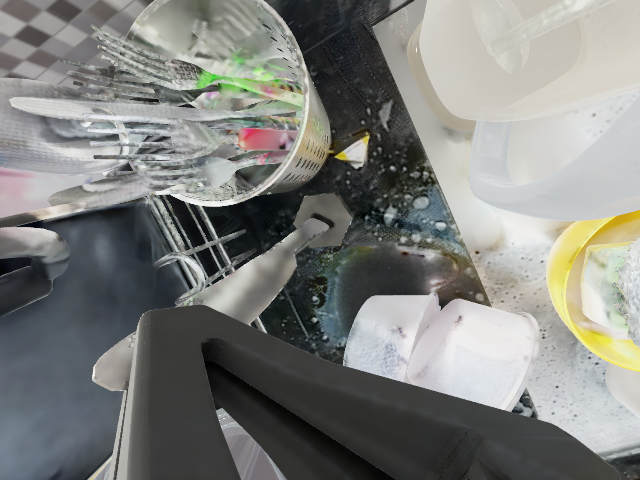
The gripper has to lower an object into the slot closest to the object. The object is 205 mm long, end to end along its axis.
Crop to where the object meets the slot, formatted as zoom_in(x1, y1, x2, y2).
zoom_in(260, 170, 360, 270)
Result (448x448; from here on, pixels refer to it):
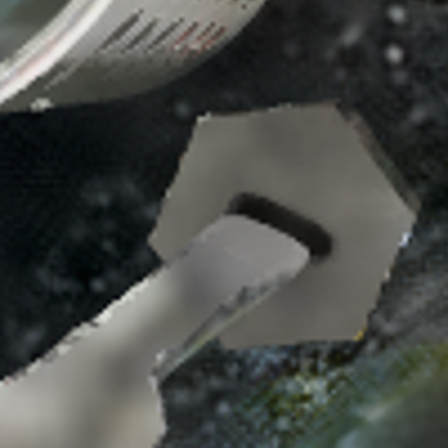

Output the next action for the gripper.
It's lined up and straight, so slide it straight in.

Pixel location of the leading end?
[271, 234]

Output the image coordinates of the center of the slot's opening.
[278, 229]

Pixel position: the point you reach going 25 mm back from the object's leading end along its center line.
[249, 253]

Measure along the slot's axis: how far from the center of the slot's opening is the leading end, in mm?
Can't tell exactly from nearly end-on: probably 8 to 36 mm. A side view would help.

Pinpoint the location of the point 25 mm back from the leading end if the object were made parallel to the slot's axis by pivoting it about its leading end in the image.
[250, 251]

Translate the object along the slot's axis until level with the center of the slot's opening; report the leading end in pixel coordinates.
[284, 223]

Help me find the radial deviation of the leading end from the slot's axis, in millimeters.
1.8
